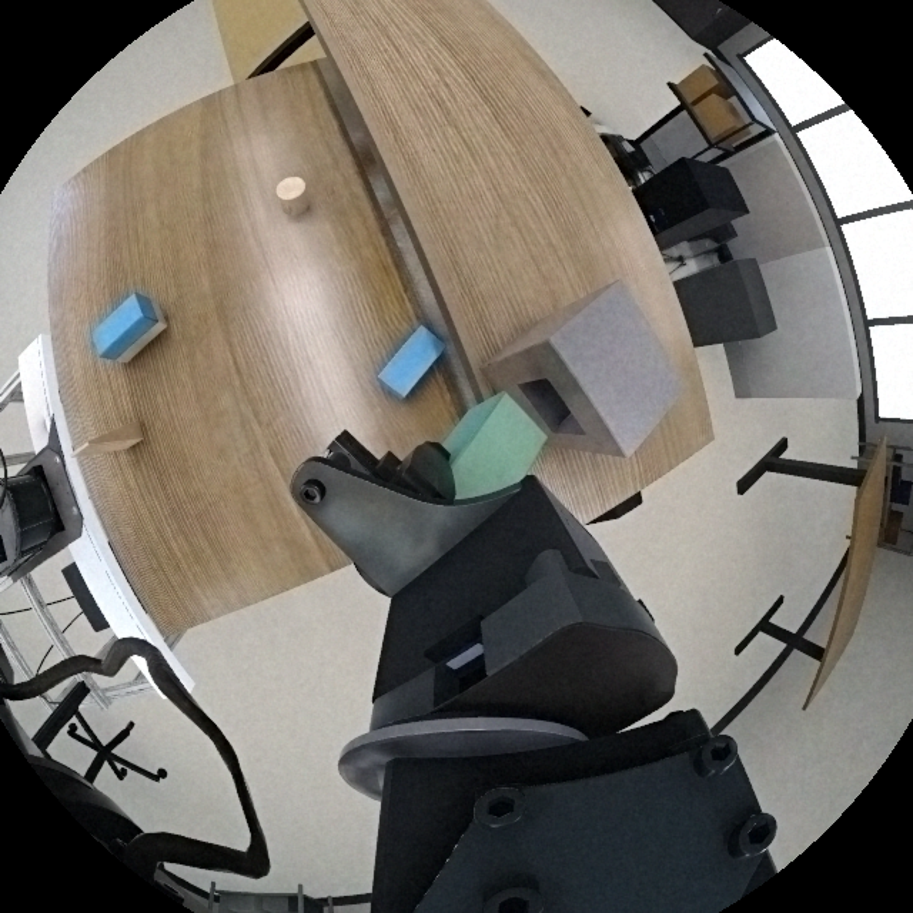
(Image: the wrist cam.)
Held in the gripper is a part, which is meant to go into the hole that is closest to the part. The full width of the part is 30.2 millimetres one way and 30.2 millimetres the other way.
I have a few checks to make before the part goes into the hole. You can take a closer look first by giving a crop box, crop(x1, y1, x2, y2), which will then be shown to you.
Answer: crop(390, 280, 630, 520)
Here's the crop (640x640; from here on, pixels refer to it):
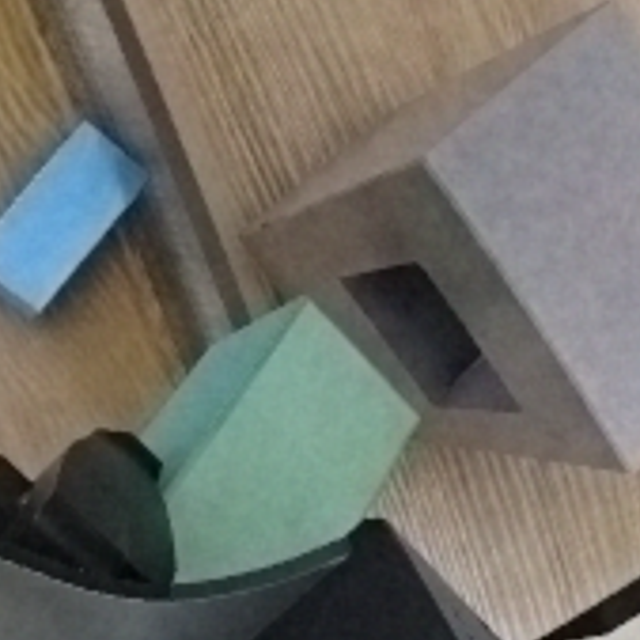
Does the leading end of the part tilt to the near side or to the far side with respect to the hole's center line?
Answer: Far side
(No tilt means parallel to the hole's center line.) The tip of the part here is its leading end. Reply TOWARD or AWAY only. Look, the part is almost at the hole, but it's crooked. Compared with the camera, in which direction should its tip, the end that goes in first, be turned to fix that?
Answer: TOWARD
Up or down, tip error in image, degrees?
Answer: Up 12°
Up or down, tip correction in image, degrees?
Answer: Down 12°
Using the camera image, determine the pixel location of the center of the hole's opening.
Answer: (426, 341)
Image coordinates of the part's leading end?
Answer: (314, 378)
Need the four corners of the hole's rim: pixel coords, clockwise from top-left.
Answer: (337, 278), (418, 260), (524, 413), (433, 406)
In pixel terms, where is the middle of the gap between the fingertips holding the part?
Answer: (173, 586)
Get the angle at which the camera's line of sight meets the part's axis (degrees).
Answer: 54
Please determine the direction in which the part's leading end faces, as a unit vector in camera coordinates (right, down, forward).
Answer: [0.52, -0.72, 0.46]
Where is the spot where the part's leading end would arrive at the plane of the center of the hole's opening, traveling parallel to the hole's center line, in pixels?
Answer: (392, 306)
